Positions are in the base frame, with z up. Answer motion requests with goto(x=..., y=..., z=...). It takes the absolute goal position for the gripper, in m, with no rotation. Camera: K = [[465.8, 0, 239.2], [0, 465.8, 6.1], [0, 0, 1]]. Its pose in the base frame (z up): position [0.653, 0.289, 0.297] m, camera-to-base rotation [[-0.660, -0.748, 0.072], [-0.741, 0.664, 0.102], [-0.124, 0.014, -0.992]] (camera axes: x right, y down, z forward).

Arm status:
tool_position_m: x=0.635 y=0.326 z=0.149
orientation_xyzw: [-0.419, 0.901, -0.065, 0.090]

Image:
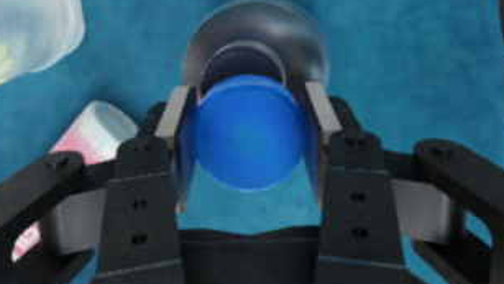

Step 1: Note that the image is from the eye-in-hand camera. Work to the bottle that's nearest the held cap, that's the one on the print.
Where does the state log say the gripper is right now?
x=0.635 y=0.326 z=0.149
